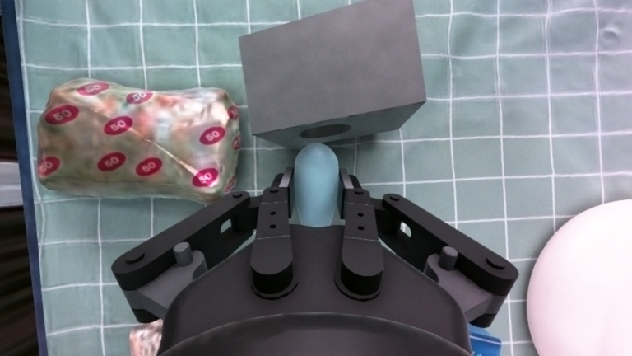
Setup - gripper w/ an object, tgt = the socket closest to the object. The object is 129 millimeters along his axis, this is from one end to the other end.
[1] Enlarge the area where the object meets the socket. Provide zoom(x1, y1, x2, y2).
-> zoom(250, 110, 390, 250)
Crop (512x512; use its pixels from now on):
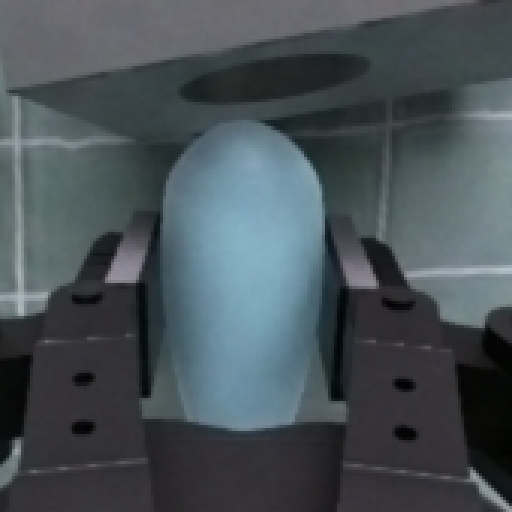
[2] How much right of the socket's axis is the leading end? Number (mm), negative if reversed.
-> -7.0
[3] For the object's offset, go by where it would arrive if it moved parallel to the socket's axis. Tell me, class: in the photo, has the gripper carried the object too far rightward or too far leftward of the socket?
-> It has carried it too far leftward.
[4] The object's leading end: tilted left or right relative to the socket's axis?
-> Right
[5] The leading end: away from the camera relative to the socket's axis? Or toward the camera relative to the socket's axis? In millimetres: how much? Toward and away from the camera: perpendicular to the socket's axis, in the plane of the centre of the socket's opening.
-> Hard to tell from this view: probably between 3.0 mm toward and 9.0 mm away. I'd look again from closer, or from another side.
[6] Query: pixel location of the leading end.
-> (243, 122)
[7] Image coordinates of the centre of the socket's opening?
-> (274, 81)
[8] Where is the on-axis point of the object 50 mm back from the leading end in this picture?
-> (241, 381)
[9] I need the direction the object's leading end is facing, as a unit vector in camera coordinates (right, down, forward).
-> [0.01, -1.00, 0.00]
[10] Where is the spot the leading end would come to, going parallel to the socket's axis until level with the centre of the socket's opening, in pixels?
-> (239, 90)
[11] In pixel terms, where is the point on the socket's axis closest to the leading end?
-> (279, 114)
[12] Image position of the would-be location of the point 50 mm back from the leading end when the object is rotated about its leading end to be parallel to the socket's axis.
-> (279, 378)
